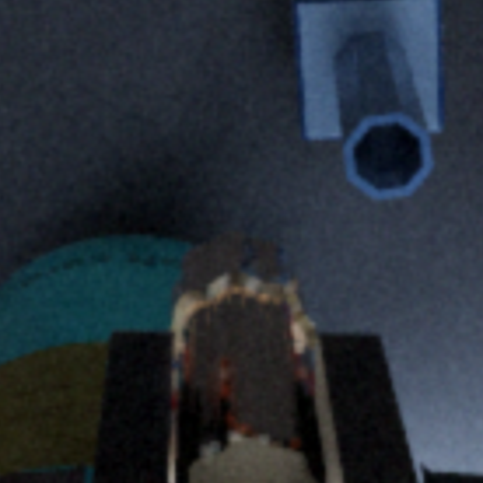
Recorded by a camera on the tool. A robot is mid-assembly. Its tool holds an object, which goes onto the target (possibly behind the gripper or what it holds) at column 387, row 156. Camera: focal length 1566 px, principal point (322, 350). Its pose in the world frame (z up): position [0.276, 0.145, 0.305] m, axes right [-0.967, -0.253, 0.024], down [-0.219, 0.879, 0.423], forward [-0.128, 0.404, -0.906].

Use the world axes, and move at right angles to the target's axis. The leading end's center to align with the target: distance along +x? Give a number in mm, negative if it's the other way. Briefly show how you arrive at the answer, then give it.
Move right ≈ 21.7 mm, along [-0.95, -0.30, 0.00]
Move to the far side ≈ -7.5 mm, along [-0.30, 0.95, 0.00]
x: 21.7 × -0.95 + -7.5 × -0.3 = -18.4 mm
Final answer: -18.4
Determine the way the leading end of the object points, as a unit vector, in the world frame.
[0.05, 0.01, -1.00]
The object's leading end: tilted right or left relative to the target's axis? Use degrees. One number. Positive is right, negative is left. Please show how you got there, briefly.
Leading end at (236, 291)
30 mm back along its center line: (243, 396)
If it were straight, that would be at (229, 395)
The difference has a component of 14.3 px right
At about 8.9 px/mm, that's 14.3 / 8.9 = 1.6 mm
Its tail end leans asin(1.6 / 30) = 3° that way, so its leading end points left
Final answer: -3
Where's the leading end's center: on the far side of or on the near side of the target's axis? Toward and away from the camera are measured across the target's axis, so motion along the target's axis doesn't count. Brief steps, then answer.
Leading end at (236, 291), target at (387, 156)
Gap along the axis ≈ 28.9 mm
Pushed straight on, it lands at (241, 214)
Its miss has a component of 49.0 px to the far side
Scale that way ≈ 6.54 px/mm
Offset = 49.0 / 6.54 = 7.5 mm
Final answer: far side
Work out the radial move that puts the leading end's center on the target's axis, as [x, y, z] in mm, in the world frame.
[-18.4, -13.8, 0.0]
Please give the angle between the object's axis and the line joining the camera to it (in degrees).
23
